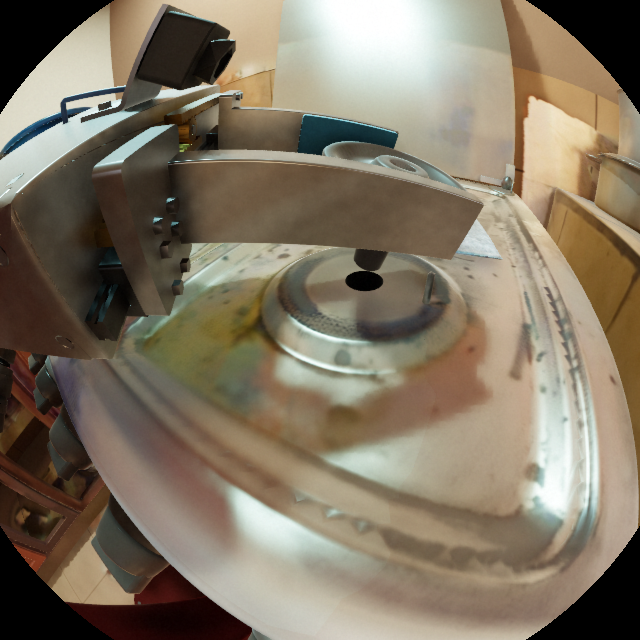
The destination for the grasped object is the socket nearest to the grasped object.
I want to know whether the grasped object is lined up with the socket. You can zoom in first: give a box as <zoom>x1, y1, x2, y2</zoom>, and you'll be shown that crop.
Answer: <zoom>320, 240, 420, 340</zoom>
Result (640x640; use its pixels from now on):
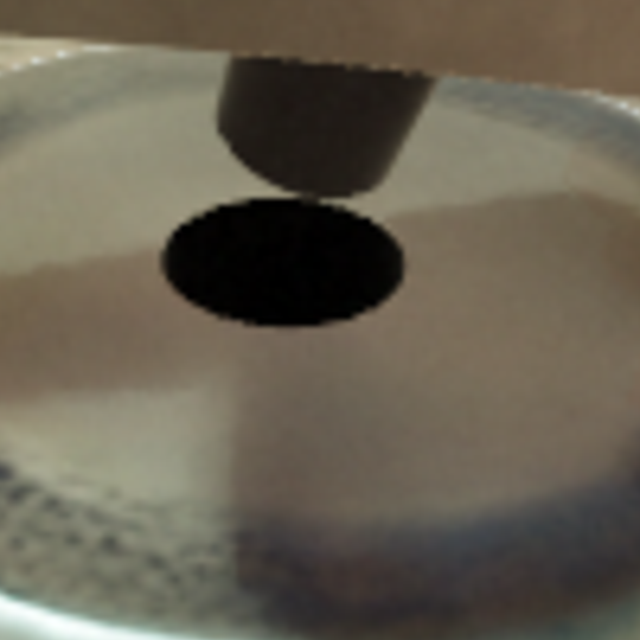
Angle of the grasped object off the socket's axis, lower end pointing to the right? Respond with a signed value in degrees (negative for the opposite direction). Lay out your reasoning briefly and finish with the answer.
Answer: Lower end at (301, 142)
10 mm back along its center line: (338, 45)
If it were straight, that would be at (302, 28)
The difference has a component of 35.4 px to the right
At about 13.12 px/mm, that's 35.4 / 13.12 = 2.7 mm
Its rear end leans asin(2.7 / 10) = 16° that way, so its lower end points to the left
=> -16
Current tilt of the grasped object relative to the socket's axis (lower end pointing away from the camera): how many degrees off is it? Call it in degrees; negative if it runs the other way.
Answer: +11
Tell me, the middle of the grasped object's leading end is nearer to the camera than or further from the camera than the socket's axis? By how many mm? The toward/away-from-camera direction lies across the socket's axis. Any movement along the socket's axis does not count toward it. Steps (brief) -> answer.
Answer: Lower end at (301, 142), socket at (283, 259)
Gap along the axis ≈ 14.3 mm
Pushed straight in, it lands at (298, 293)
Its miss has a component of 33.4 px nearer to the camera
Scale that way ≈ 6.29 px/mm
Offset = 33.4 / 6.29 = 5.3 mm
=> nearer, 5.3 mm
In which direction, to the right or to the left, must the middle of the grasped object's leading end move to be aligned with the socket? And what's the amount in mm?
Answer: left, 1.3 mm
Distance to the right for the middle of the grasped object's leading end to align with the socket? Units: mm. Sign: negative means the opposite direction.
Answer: -1.3
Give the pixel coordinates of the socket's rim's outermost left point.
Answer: (160, 256)
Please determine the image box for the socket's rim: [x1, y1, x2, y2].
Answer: [160, 198, 405, 328]
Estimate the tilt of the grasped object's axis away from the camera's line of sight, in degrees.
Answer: 53°
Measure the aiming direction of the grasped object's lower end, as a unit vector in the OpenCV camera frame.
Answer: [-0.16, 0.59, 0.79]
